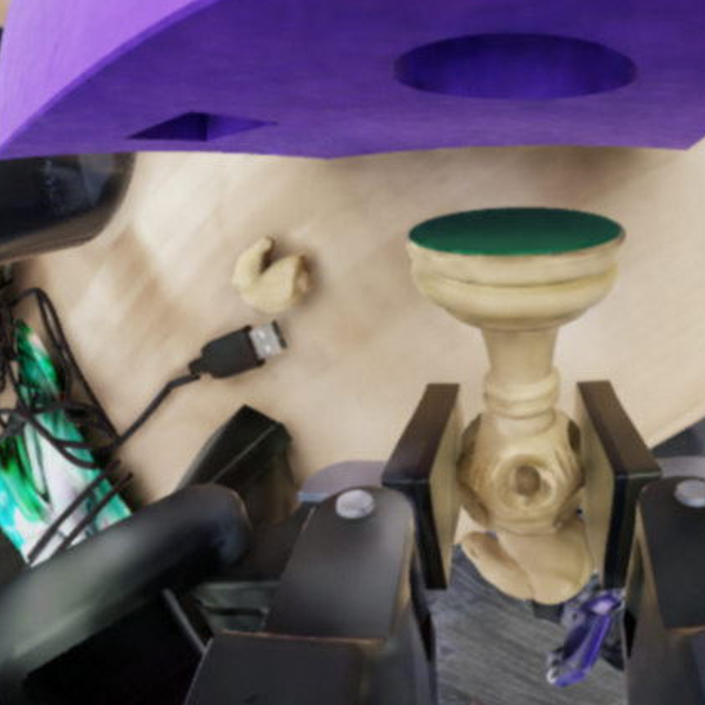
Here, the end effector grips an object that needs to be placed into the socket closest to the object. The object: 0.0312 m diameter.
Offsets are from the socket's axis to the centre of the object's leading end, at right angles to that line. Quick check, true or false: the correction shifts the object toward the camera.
True
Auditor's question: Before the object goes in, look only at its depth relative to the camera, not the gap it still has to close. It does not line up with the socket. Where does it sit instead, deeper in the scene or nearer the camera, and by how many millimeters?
Deeper in the scene, 5 mm
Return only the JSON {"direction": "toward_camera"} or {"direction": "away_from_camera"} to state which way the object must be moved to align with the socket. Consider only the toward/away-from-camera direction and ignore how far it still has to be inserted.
{"direction": "toward_camera"}
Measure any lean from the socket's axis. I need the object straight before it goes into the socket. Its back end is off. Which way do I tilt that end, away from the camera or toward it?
Toward the camera.
